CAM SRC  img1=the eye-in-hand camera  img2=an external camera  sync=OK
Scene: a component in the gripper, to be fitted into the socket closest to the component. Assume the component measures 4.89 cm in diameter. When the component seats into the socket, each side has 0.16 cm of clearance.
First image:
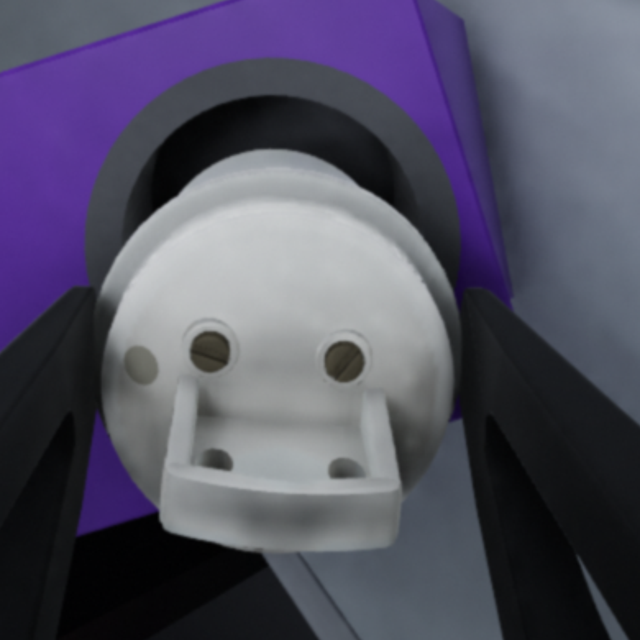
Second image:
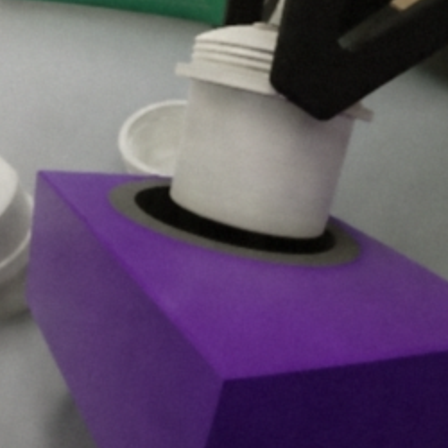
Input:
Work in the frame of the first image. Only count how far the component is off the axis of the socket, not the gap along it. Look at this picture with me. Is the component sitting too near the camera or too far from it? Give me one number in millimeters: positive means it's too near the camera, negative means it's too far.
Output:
-2.6 mm
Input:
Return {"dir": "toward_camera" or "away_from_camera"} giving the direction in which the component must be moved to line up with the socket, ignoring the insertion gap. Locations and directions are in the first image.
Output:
{"dir": "toward_camera"}
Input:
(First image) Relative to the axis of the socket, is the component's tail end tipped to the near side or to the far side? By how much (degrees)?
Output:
far side, 1°
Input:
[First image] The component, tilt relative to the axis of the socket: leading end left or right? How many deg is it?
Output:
left, 1°
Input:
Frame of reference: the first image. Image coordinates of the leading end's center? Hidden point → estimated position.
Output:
(272, 262)
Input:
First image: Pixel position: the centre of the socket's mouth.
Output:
(272, 245)
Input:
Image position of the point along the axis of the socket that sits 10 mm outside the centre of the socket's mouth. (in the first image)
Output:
(272, 265)
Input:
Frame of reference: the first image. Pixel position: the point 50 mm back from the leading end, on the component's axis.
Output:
(280, 435)
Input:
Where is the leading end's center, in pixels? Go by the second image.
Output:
(247, 212)
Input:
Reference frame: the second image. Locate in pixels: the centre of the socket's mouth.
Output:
(236, 215)
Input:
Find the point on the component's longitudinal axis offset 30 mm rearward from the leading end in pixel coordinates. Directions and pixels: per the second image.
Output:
(273, 96)
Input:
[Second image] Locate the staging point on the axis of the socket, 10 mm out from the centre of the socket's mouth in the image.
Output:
(244, 177)
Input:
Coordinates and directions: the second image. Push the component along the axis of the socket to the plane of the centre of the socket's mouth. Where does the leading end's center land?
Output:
(246, 216)
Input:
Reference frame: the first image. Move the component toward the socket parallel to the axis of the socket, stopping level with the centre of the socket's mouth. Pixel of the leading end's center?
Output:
(272, 260)
